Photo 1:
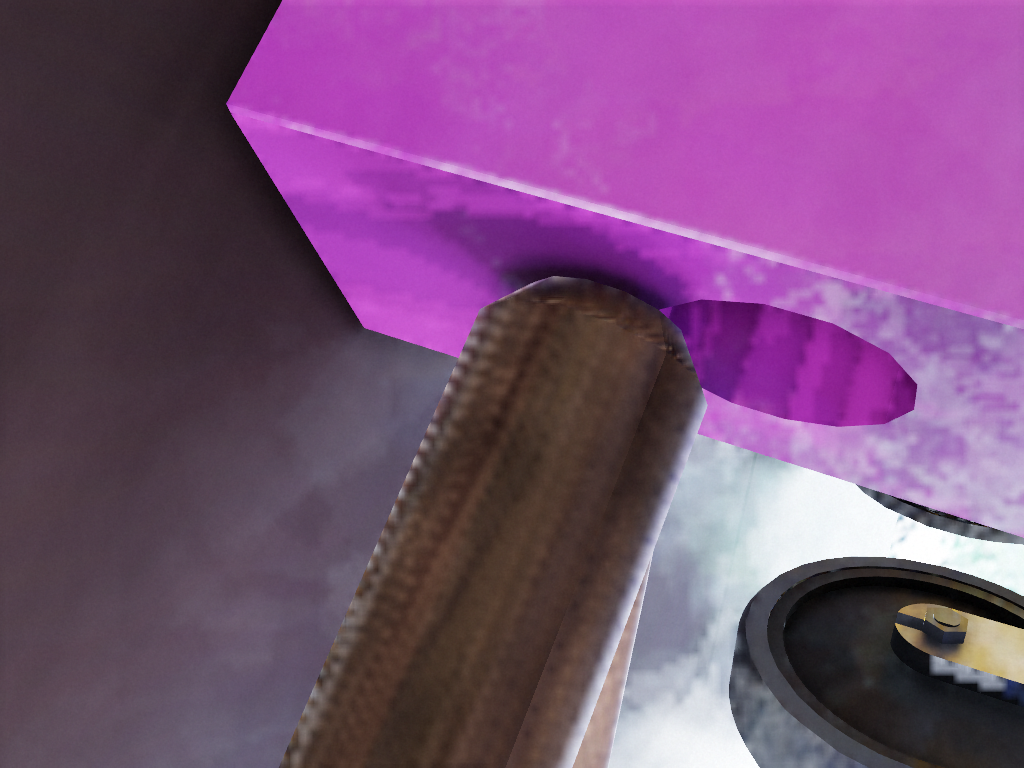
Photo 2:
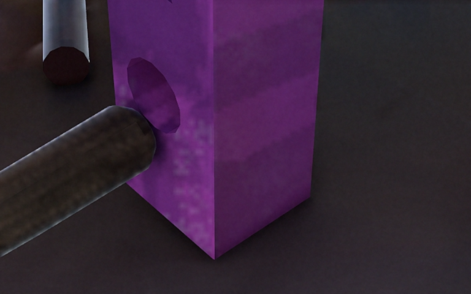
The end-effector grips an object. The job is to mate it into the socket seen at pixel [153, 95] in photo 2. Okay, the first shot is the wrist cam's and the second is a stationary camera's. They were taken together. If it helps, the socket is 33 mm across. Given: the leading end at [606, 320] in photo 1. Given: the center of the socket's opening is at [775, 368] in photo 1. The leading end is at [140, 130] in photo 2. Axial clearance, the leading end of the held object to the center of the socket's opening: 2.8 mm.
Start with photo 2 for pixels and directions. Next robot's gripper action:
Shift the object 9 mm up in the image and 19 mm toward the camera. Then guide it straight in.
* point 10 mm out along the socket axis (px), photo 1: [752, 443]
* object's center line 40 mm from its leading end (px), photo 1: [476, 641]
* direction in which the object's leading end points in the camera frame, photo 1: [0.38, -0.88, 0.28]
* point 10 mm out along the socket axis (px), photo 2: [132, 107]
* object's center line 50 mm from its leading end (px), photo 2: [36, 192]
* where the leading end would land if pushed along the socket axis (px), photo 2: [146, 127]
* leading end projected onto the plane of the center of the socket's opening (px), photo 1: [614, 300]

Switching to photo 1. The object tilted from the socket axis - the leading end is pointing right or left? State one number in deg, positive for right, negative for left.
2

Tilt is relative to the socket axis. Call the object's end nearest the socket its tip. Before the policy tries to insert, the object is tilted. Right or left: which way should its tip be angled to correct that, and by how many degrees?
Left, 2 degrees
